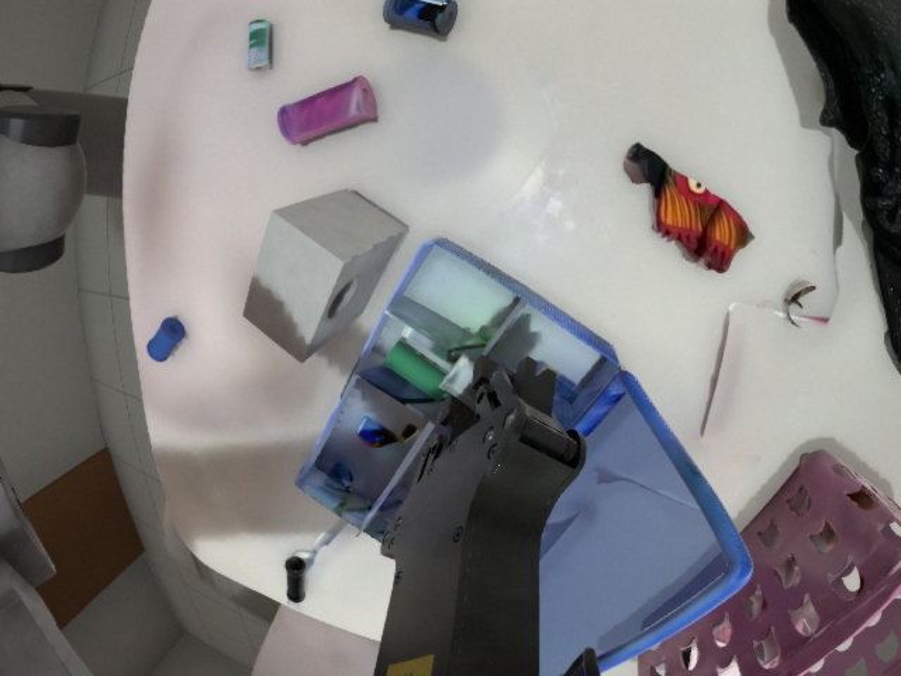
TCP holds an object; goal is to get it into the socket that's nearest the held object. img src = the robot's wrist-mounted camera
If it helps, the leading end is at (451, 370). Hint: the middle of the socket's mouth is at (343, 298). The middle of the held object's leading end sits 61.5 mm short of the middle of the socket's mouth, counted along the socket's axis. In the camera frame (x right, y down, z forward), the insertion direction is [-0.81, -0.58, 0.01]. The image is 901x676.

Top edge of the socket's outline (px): (357, 278)
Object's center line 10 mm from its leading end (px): (468, 382)
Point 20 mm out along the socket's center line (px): (375, 322)
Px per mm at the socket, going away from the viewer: 0.6
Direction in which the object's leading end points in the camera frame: [-0.81, -0.59, 0.01]
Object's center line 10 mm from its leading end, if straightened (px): (468, 382)
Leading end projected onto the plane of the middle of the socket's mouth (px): (344, 292)
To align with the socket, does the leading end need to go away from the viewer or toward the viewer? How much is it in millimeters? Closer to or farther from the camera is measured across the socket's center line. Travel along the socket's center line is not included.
Can't tell exactly from this view: somewhere between 2.0 mm away and 13.0 mm away. A closer look or another angle would help.
